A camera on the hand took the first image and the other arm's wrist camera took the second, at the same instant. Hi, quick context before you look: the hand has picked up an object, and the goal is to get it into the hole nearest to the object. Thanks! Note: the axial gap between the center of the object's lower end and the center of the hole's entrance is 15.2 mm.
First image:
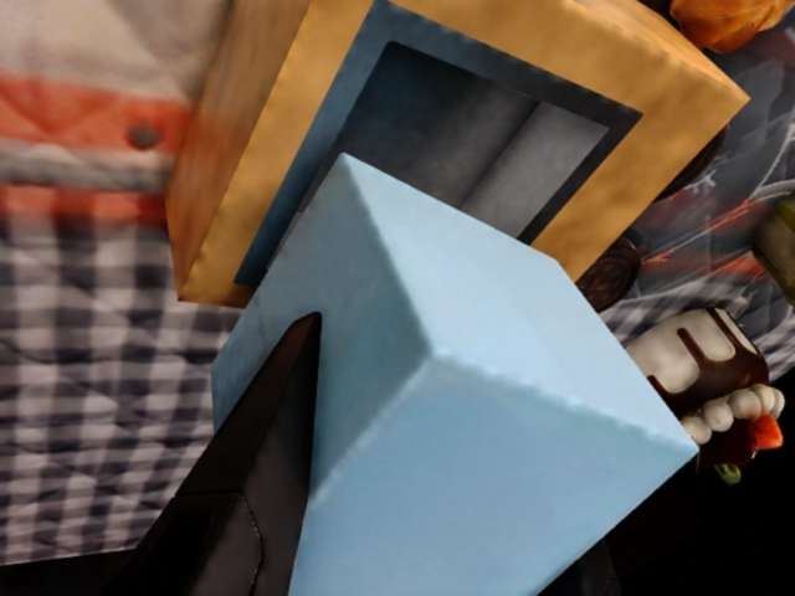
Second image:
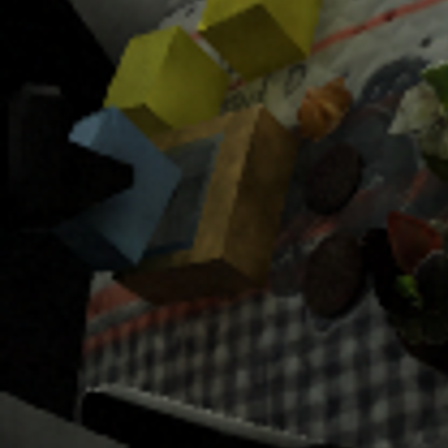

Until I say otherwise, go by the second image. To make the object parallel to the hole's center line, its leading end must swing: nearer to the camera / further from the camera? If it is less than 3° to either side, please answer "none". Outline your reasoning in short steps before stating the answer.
If it were straight, the object would be seen about 59° from end-on
It's seen about 72° from end-on
Its back end leans 72 - 59 = 13° further from the camera, so its leading end points nearer to the camera
Final answer: Further

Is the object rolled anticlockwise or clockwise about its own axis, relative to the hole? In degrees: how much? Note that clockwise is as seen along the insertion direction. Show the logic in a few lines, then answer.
Across its leading end, its midline runs from (117, 270) to (161, 180)
Matched to the hole, that would run from (120, 269) to (158, 181)
So it's rolled about 7° clockwise
Final answer: Clockwise, 7°

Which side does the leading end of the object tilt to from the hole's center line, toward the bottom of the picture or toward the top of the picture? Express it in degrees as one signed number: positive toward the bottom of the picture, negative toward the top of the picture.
5

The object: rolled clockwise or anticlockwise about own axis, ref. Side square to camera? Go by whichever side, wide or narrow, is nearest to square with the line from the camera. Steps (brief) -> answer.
Across its leading end, its midline runs from (117, 270) to (161, 180)
Square to the camera, that would run from (112, 268) to (167, 180)
So it's rolled about 21° anticlockwise
Final answer: Anticlockwise

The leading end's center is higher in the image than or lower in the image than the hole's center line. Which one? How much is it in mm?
Lower, 24.1 mm
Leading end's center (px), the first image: (385, 311)
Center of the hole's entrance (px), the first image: (436, 199)
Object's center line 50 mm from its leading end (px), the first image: (450, 481)
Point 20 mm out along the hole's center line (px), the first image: (467, 259)
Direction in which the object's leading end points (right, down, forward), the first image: [-0.25, -0.59, 0.77]
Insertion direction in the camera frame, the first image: [-0.29, -0.74, 0.60]
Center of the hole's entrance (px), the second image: (171, 197)
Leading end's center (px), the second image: (139, 224)
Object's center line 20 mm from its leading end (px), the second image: (115, 202)
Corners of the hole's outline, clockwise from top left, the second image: (155, 159), (215, 142), (189, 239), (130, 252)
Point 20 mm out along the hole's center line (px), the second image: (150, 180)
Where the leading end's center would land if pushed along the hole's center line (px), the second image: (156, 236)
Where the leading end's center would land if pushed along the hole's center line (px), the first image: (368, 265)
